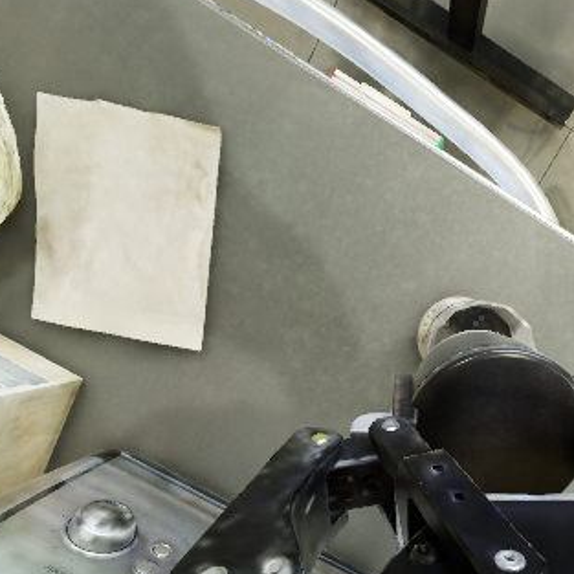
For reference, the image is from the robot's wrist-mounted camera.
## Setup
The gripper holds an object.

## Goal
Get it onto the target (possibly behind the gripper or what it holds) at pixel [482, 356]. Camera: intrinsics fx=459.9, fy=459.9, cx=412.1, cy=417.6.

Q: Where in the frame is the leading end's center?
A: [474, 390]

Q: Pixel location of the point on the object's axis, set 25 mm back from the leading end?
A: [483, 412]

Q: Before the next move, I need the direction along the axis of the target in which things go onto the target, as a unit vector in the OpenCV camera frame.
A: [0.02, -0.23, 0.97]

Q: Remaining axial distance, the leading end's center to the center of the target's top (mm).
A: Can't tell exactly when looking along the axis: about 17 to 39 mm. A look from the side would help.

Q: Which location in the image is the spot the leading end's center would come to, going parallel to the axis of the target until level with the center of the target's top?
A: [469, 382]

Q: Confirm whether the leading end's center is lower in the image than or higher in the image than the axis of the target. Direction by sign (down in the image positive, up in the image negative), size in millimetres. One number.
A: 12

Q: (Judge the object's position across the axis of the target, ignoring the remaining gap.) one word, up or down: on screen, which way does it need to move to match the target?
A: up

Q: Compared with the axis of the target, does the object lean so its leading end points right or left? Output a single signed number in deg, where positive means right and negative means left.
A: -2

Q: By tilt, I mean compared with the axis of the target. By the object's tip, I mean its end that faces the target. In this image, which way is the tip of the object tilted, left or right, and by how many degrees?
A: Left, 2 degrees

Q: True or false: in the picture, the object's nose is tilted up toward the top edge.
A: True

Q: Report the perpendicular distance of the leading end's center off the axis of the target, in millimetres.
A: 13
